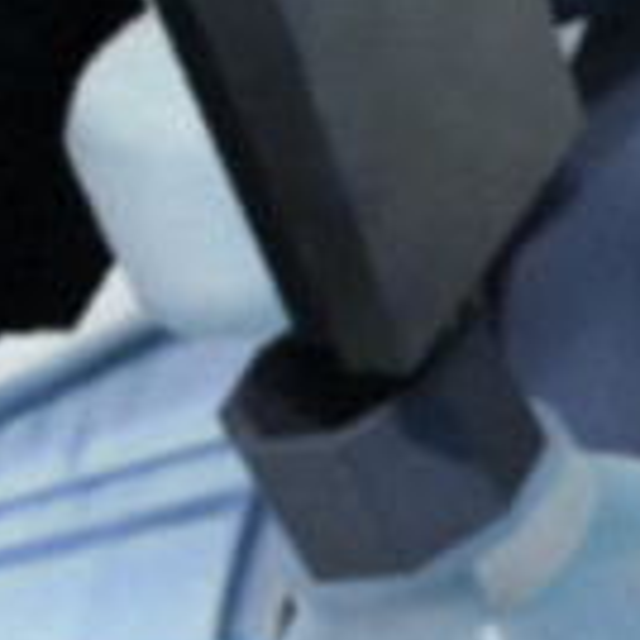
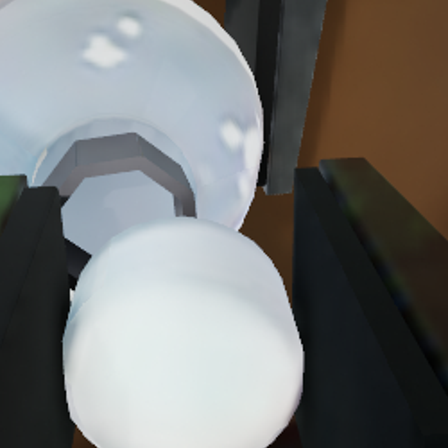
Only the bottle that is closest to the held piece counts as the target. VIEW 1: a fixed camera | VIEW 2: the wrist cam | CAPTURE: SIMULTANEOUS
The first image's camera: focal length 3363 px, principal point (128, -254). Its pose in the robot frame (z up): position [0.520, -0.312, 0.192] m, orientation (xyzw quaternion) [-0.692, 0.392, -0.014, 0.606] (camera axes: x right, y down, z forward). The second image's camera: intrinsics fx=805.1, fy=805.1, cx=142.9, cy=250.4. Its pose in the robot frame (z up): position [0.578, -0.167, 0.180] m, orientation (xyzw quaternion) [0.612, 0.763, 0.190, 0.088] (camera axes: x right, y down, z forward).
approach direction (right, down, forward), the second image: [-0.10, -0.40, 0.91]
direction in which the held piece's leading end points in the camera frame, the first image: [0.37, 0.86, 0.36]
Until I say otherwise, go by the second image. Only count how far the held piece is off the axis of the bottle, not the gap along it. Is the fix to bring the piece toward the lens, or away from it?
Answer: Toward the lens, 8 mm.
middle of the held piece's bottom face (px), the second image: (179, 318)
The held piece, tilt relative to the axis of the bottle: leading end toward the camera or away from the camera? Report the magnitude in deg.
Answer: away, 2°
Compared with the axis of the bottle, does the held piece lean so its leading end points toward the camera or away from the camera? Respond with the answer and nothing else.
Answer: away
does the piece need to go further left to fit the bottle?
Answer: yes
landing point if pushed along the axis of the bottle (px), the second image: (172, 295)
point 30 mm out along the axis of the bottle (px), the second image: (153, 401)
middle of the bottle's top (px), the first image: (347, 362)
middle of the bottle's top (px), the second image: (121, 235)
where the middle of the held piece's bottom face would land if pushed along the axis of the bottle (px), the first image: (337, 293)
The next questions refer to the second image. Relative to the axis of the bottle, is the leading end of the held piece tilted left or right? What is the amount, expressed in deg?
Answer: right, 7°
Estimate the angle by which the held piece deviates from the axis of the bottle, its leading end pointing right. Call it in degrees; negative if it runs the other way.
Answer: +7
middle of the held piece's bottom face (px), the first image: (300, 225)
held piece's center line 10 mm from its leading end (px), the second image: (180, 369)
